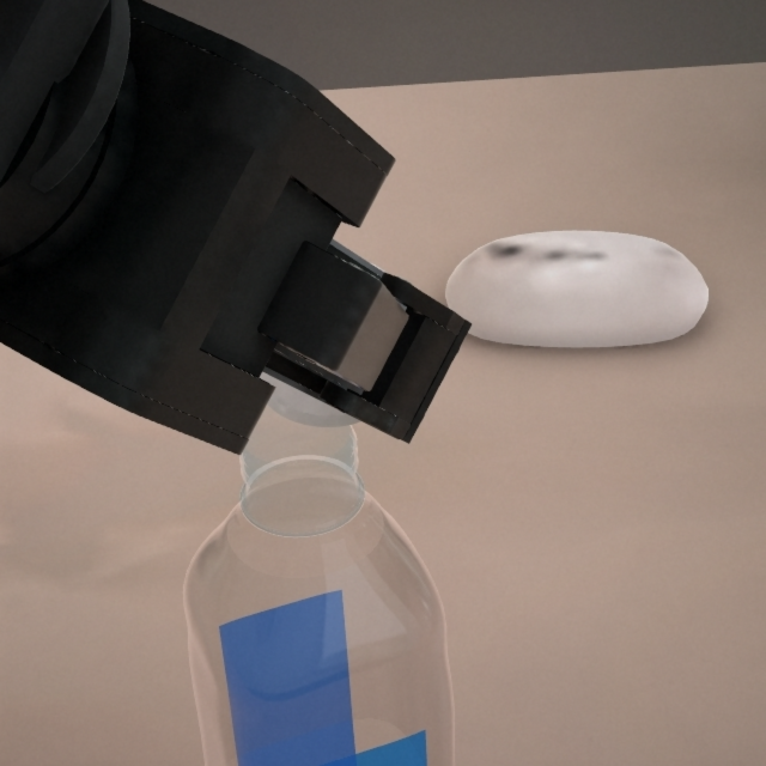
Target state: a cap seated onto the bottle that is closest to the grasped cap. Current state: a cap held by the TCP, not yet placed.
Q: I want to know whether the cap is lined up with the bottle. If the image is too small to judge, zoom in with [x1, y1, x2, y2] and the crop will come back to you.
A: [200, 260, 570, 630]
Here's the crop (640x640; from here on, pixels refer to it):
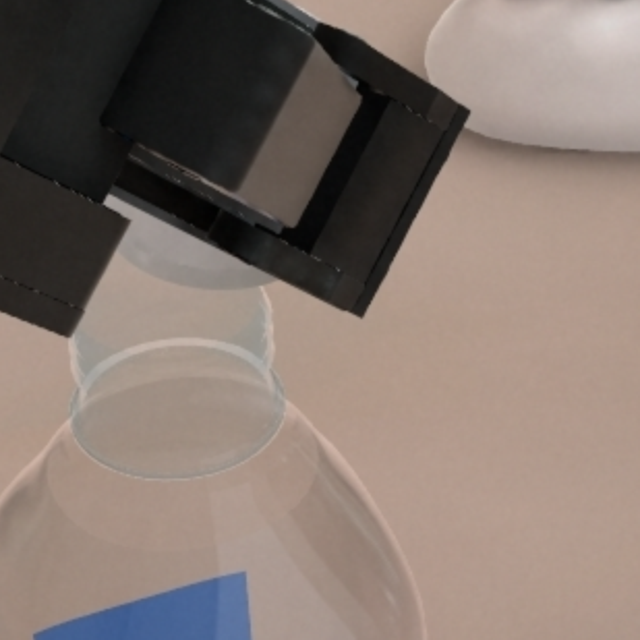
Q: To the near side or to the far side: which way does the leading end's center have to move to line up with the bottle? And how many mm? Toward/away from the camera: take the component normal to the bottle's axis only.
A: Far side, 6.3 mm
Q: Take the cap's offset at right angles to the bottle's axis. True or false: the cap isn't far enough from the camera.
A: True
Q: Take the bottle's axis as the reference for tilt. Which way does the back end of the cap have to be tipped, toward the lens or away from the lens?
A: Away from the lens
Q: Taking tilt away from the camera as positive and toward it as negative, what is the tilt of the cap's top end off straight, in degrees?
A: -5°
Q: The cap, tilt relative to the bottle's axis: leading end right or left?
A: Left
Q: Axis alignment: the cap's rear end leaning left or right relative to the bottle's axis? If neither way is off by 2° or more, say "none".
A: Right
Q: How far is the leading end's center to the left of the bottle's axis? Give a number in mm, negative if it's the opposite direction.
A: -6.9
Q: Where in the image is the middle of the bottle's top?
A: (168, 310)
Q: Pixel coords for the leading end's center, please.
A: (214, 216)
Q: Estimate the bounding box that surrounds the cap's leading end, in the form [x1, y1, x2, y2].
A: [98, 145, 330, 291]
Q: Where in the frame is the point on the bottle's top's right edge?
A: (270, 301)
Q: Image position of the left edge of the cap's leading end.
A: (98, 216)
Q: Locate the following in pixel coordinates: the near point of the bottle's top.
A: (172, 372)
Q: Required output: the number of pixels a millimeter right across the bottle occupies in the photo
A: 7.7
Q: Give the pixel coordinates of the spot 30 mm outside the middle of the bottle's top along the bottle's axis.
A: (150, 116)
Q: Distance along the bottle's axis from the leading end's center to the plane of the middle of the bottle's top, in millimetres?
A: 18.5 mm
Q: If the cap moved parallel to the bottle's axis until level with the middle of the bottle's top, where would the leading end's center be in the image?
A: (224, 334)
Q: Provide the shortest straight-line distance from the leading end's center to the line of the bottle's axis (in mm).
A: 9.3 mm
